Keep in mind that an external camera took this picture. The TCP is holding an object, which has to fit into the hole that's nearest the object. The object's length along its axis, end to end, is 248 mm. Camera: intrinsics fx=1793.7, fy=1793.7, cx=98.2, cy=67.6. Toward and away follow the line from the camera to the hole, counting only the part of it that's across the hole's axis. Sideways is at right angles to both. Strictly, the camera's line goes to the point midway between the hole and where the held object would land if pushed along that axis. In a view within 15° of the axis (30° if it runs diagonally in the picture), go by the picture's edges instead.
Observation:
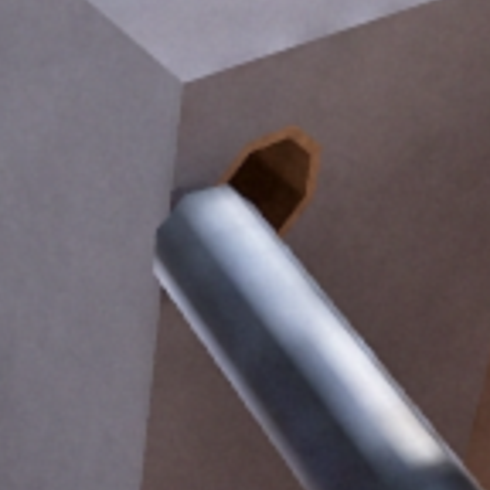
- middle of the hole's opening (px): (262, 195)
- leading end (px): (201, 235)
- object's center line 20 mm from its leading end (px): (335, 413)
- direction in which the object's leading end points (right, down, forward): [-0.34, -0.44, 0.83]
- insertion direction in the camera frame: [-0.55, -0.49, 0.67]
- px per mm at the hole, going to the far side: 8.4
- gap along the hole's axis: 2 mm
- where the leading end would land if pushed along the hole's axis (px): (188, 222)
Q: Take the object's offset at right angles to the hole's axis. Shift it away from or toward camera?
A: Away
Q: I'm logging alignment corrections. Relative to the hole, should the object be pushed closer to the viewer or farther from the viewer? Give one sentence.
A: It should be pushed farther from the viewer.
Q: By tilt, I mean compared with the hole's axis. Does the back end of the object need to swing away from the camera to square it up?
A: Yes
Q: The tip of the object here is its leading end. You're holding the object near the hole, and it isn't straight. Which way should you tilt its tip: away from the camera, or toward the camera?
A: toward
